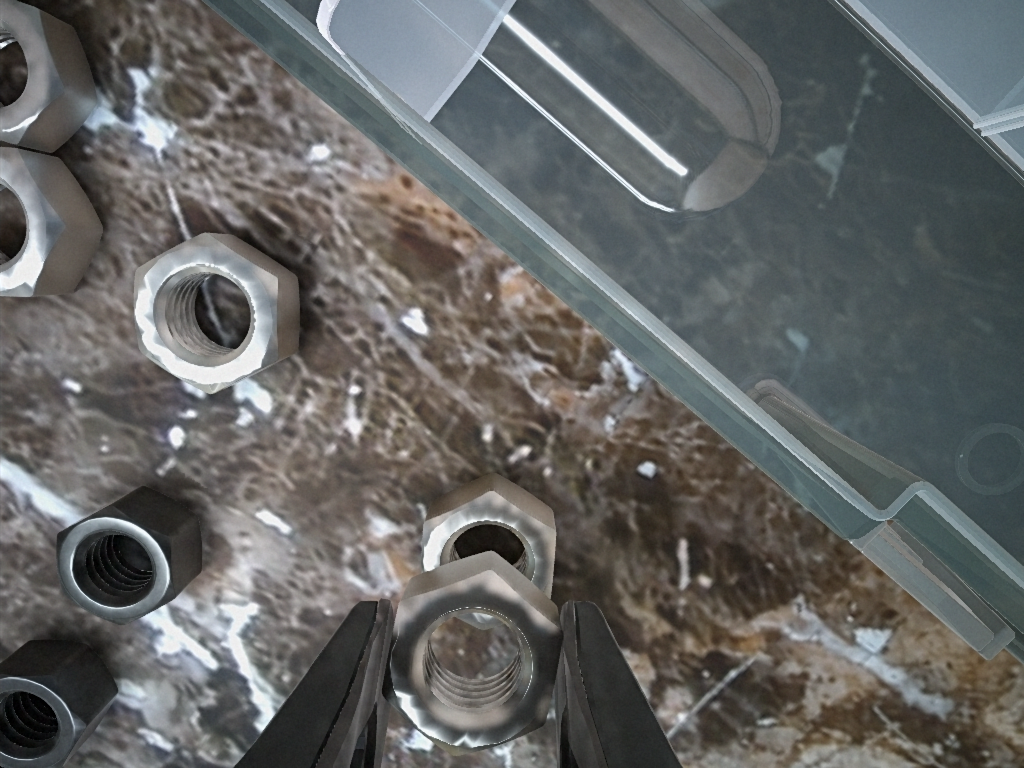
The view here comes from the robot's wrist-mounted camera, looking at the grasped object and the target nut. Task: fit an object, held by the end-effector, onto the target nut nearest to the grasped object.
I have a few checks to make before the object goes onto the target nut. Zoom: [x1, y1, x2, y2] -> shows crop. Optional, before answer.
[250, 350, 630, 730]
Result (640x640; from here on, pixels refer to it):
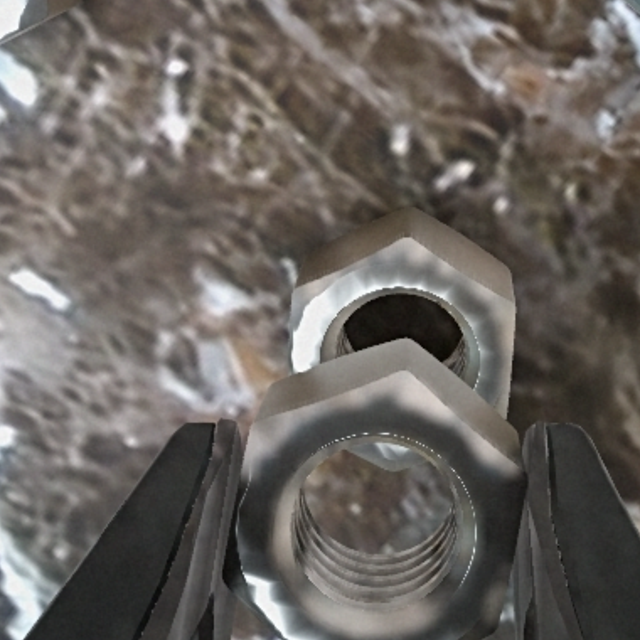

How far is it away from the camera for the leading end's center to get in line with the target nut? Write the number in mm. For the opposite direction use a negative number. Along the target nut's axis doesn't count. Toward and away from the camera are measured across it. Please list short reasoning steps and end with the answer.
Leading end at (380,474), target nut at (399,362)
Gap along the axis ≈ 13.6 mm
Pushed straight on, it lands at (388,402)
Its miss has a component of 40.9 px farther from the camera
Scale that way ≈ 8.73 px/mm
Offset = 40.9 / 8.73 = 4.7 mm
Answer: -4.7

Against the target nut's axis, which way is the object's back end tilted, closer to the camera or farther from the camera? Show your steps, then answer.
If it were straight, the object would be seen about 32° from end-on
It's seen about 22° from end-on
Its back end leans 32 - 22 = 10° closer to the camera, so its leading end points farther from the camera
Answer: closer
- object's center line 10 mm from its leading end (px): (375,521)
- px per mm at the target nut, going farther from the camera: 8.8
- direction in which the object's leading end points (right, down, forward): [-0.02, -0.02, 1.00]
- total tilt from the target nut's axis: 10°
